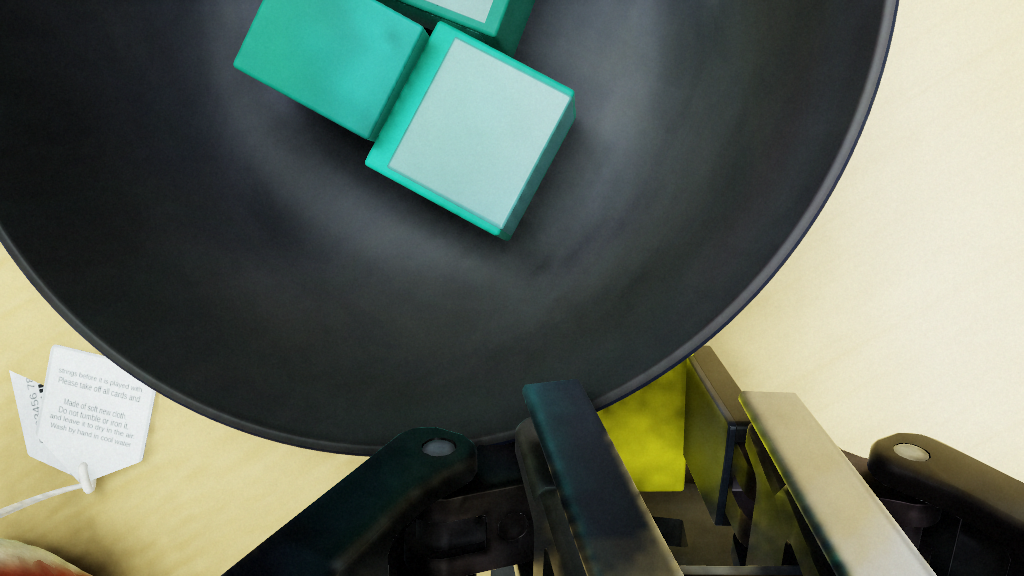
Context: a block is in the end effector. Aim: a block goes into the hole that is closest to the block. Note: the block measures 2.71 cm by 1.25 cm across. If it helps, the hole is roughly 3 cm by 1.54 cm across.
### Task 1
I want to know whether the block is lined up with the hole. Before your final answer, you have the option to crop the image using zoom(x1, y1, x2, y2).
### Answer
zoom(480, 336, 720, 576)
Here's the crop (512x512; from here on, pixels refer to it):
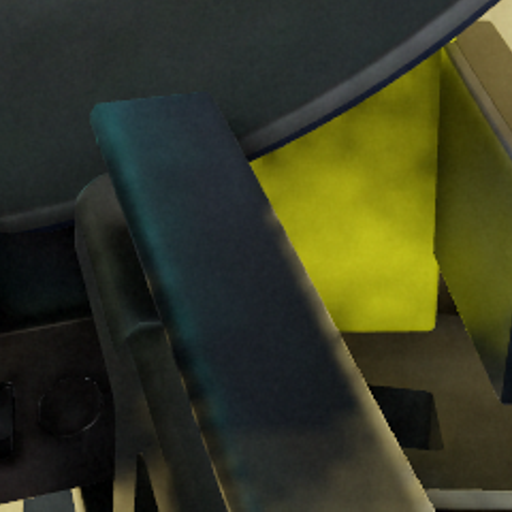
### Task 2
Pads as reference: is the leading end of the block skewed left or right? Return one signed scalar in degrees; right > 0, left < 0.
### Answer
-2
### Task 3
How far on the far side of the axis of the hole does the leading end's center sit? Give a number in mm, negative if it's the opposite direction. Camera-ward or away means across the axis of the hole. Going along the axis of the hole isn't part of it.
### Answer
6.0
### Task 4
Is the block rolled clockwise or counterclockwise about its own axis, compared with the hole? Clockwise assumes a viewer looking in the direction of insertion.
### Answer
counterclockwise
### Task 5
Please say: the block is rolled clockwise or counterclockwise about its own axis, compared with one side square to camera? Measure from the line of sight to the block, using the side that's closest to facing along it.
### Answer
counterclockwise
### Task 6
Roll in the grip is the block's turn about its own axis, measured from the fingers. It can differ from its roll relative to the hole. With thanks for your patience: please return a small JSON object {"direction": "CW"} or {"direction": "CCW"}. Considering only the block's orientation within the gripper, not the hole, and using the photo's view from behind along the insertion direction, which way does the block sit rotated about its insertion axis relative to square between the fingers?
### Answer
{"direction": "CCW"}
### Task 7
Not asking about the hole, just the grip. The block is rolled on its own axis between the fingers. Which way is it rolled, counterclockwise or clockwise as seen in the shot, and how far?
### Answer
Counterclockwise, 7°
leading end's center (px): (291,312)
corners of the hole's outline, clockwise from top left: (147,361), (432,391), (444,452), (131,417)
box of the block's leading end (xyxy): [152, 291, 437, 336]
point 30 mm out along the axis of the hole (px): (305,111)
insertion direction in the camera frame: [-0.05, 1.00, 0.08]
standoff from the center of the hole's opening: 7.4 mm
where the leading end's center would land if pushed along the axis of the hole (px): (287,382)
